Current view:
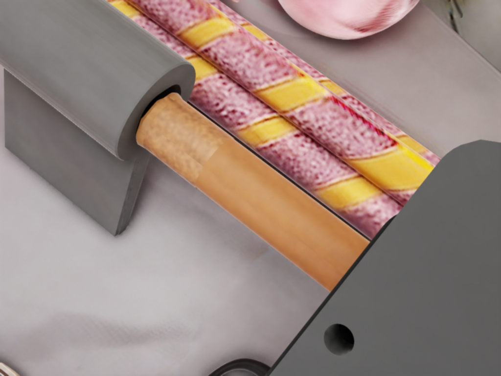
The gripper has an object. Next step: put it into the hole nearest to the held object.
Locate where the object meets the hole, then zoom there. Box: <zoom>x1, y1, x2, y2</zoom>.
<zoom>90, 10, 390, 310</zoom>
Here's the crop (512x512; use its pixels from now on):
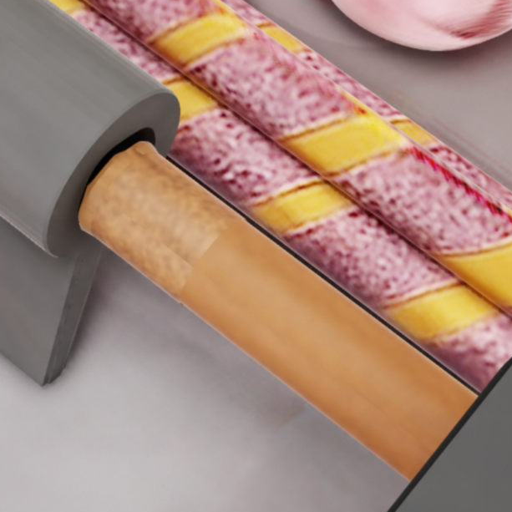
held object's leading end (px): (111, 183)
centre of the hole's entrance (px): (116, 177)
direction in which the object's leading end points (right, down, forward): [-0.78, -0.60, 0.17]
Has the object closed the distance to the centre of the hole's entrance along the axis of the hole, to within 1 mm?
yes
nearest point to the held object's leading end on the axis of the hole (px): (118, 179)
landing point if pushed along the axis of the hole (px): (108, 181)
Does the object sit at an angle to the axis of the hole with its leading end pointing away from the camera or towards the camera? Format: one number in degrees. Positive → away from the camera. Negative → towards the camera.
+1
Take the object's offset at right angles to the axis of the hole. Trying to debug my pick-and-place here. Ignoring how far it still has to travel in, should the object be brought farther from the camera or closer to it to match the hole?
Farther
